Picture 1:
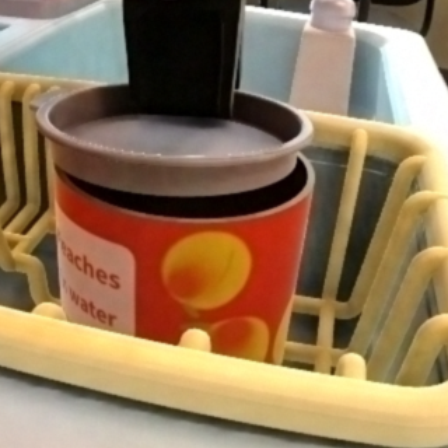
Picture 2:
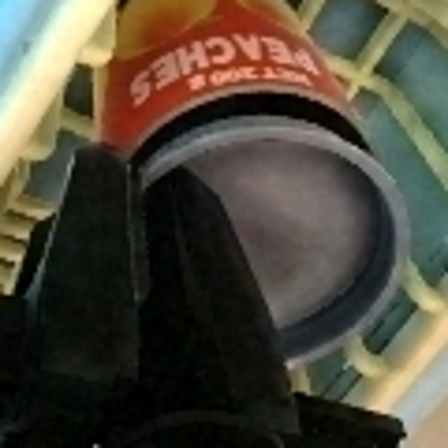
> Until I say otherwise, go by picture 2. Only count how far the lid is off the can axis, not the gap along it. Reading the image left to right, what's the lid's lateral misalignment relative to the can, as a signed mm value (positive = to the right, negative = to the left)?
-1 mm
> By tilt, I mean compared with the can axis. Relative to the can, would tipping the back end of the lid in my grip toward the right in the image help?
Yes
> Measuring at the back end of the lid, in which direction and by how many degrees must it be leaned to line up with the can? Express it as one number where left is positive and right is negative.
-3.7°
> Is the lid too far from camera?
Yes
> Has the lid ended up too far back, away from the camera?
Yes
